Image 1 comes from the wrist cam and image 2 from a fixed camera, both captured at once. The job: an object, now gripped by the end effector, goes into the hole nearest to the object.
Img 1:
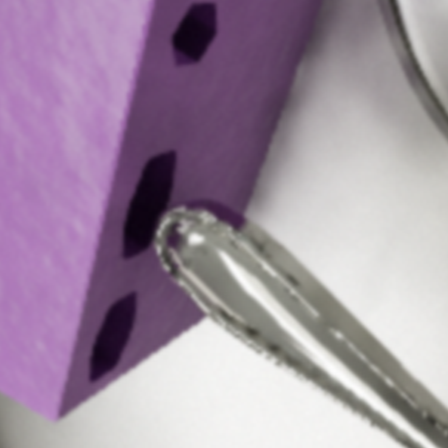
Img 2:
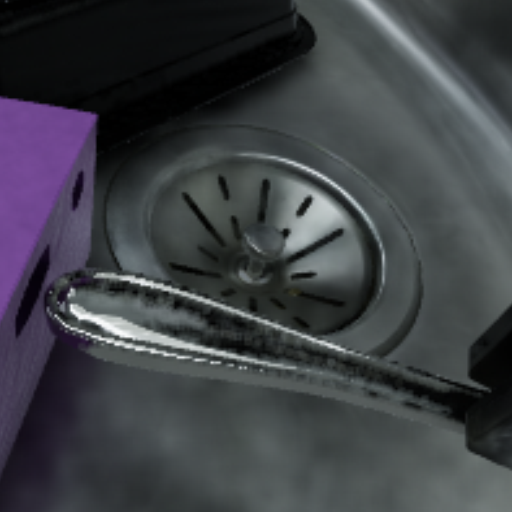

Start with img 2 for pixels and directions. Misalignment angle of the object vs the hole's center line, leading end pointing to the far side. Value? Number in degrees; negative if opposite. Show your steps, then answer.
If it were straight, the object would be seen about 78° from end-on
It's seen about 70° from end-on
Its rear end leans 78 - 70 = 8° to the near side, so its leading end points to the far side
=> 8

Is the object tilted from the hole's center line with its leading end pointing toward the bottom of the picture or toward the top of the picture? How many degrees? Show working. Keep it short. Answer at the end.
Leading end at (47, 298)
50 mm back along its center line: (278, 355)
If it were straight, that would be at (272, 361)
The difference has a component of 7.8 px toward the top of the picture
At about 4.89 px/mm, that's 7.8 / 4.89 = 1.6 mm
Its rear end leans asin(1.6 / 50) = 2° that way, so its leading end points toward the bottom of the picture
=> Down, 2°
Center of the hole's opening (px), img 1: (148, 206)
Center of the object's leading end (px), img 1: (166, 218)
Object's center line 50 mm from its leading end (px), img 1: (377, 387)
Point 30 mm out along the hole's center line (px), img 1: (291, 293)
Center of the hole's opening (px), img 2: (33, 289)
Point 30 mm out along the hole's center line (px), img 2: (168, 326)
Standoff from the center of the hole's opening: 3.4 mm
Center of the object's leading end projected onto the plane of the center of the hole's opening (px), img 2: (32, 294)
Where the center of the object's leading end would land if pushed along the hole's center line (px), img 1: (150, 208)

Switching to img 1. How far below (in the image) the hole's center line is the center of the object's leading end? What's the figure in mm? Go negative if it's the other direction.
0.2
